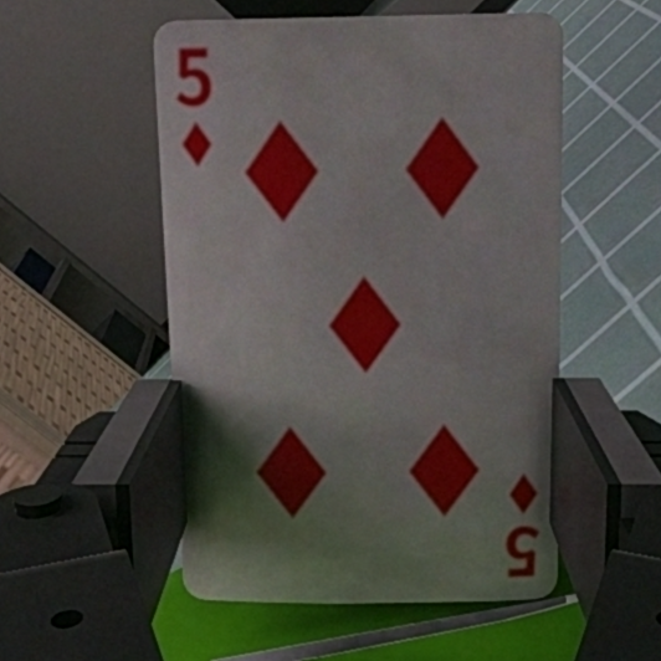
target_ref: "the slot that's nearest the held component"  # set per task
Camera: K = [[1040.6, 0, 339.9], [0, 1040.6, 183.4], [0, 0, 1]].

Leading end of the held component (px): (369, 600)
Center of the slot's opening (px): (375, 638)
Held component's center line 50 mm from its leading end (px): (363, 272)
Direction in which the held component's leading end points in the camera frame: [0.02, 0.99, 0.17]
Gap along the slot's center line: 5.2 mm
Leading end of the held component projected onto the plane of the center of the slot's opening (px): (376, 632)
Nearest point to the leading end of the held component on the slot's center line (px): (368, 607)
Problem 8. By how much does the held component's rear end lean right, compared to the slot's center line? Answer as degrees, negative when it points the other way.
11
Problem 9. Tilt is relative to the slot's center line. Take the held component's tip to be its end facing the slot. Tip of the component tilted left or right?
Left
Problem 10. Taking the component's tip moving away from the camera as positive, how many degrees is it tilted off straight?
2°
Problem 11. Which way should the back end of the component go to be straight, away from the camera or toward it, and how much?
Away from the camera, 2 degrees.
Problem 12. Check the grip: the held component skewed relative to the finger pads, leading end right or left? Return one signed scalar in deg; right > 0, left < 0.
0
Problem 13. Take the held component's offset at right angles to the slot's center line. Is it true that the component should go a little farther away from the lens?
No
